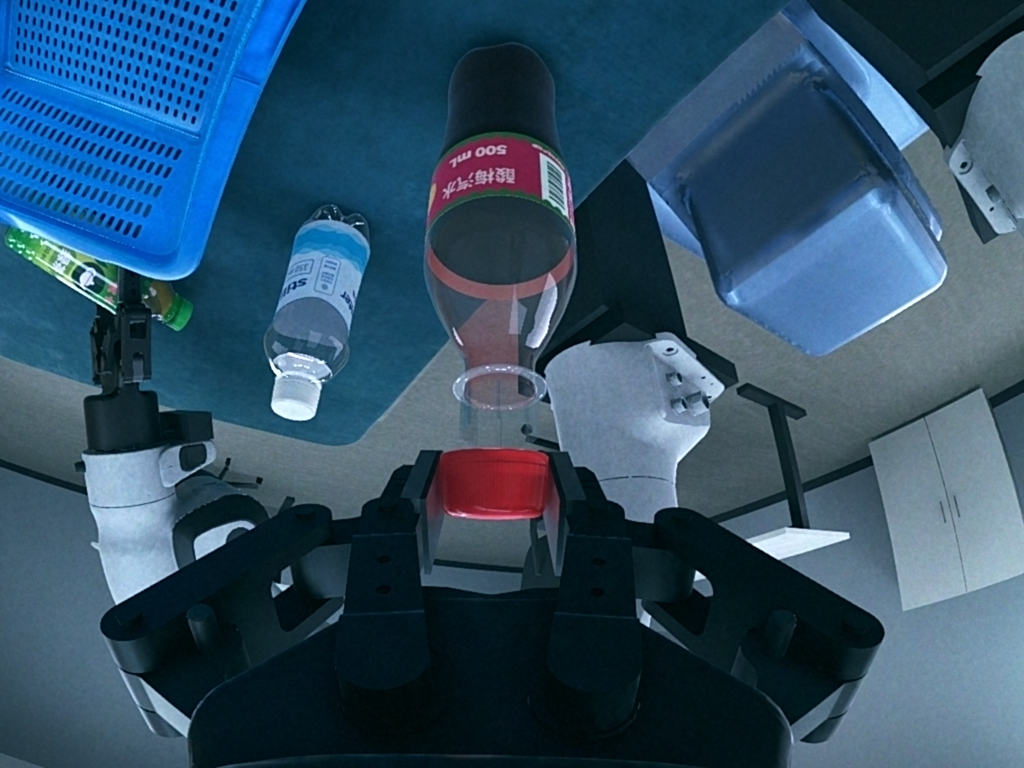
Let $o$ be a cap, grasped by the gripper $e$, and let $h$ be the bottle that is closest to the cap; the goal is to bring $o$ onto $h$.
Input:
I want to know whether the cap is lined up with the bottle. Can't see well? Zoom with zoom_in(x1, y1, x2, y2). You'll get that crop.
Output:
zoom_in(390, 330, 630, 570)
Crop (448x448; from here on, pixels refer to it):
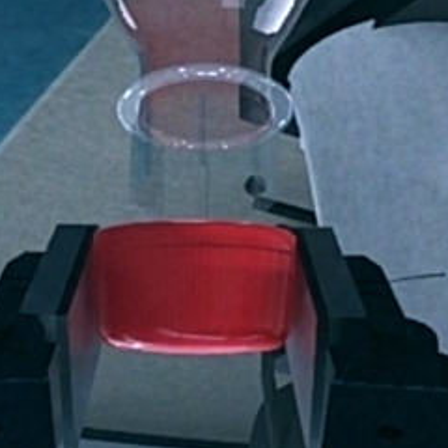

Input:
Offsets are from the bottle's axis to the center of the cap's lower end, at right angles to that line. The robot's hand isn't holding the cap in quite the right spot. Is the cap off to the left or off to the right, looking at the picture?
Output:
It's off to the left.

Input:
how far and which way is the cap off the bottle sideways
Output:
1.7 mm left

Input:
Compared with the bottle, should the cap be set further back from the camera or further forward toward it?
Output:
Further back

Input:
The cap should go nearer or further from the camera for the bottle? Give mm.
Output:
Further, 11.8 mm.

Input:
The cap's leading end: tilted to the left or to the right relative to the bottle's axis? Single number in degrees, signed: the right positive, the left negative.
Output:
0.5

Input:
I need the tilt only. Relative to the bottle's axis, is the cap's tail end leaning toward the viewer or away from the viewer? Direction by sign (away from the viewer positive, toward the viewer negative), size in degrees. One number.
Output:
13.1

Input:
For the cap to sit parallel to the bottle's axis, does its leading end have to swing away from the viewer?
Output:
Yes
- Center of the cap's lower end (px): (194, 235)
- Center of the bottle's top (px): (205, 198)
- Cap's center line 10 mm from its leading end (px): (194, 299)
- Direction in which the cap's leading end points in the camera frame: [0.00, -0.96, 0.28]
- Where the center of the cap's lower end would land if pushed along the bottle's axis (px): (195, 169)
